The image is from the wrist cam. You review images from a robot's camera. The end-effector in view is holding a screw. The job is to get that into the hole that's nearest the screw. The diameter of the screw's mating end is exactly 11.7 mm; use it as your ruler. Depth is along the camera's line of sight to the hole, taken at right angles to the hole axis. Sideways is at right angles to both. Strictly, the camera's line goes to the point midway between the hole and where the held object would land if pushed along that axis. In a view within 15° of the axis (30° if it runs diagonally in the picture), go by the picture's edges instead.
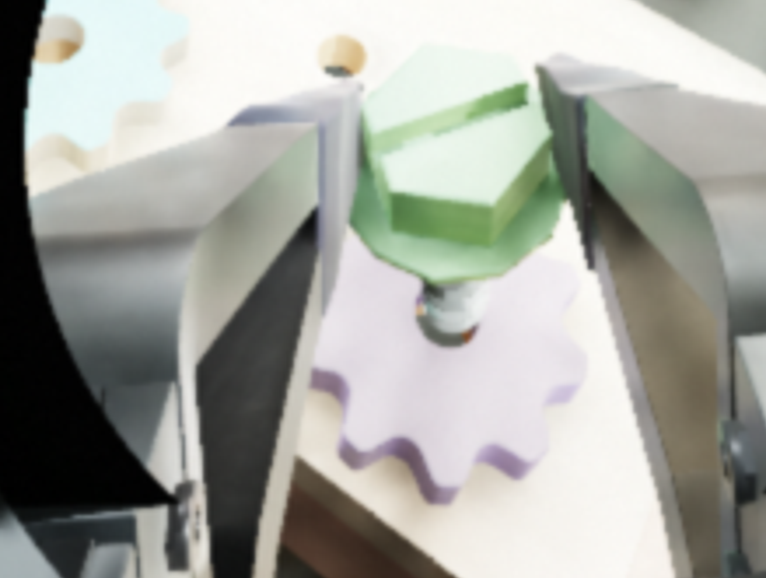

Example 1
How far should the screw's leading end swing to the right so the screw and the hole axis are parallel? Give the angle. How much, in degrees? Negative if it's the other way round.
-10
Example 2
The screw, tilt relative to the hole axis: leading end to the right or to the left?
right
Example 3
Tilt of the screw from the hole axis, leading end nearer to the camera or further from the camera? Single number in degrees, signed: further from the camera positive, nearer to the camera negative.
5
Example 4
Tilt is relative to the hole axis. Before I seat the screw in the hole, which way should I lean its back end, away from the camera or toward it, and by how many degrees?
Away from the camera, by 5 degrees.
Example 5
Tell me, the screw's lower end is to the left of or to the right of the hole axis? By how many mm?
0.0 mm
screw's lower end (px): [452, 302]
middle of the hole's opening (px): [448, 311]
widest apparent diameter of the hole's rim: 72 px
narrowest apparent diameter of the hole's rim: 64 px
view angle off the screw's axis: 23 deg
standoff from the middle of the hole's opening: 3.7 mm
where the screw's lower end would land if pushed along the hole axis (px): [447, 311]
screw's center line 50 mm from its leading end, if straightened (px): [518, 150]
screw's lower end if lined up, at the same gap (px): [452, 302]
